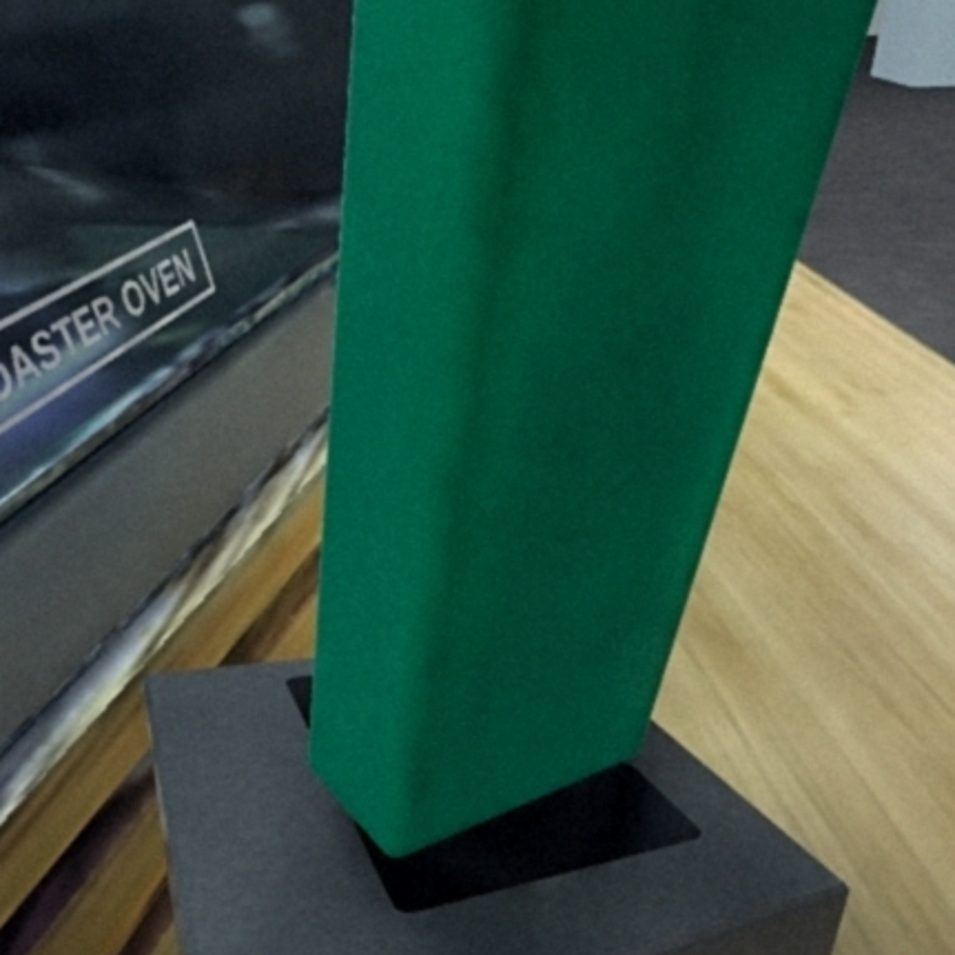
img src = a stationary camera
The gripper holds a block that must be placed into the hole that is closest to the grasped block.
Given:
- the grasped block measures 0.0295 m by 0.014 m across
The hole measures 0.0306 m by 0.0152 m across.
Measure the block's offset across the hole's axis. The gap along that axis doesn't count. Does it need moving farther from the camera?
No.
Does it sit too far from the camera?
Yes.
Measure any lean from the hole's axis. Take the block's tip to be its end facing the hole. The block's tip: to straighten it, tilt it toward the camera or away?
Toward, by 7°.
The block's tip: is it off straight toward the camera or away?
Away, by 7°.
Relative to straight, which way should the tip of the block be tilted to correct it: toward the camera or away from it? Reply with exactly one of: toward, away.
toward
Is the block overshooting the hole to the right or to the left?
left
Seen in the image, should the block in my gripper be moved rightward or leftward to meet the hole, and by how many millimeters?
Rightward, 4.8 mm
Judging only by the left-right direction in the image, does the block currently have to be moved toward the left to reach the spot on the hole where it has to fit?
No
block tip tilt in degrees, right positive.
-7
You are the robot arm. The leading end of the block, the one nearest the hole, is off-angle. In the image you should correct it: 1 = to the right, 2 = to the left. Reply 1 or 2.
1
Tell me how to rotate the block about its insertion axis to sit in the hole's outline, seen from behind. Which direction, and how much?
Clockwise, 16 degrees
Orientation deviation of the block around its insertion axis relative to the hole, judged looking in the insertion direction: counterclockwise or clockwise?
counterclockwise
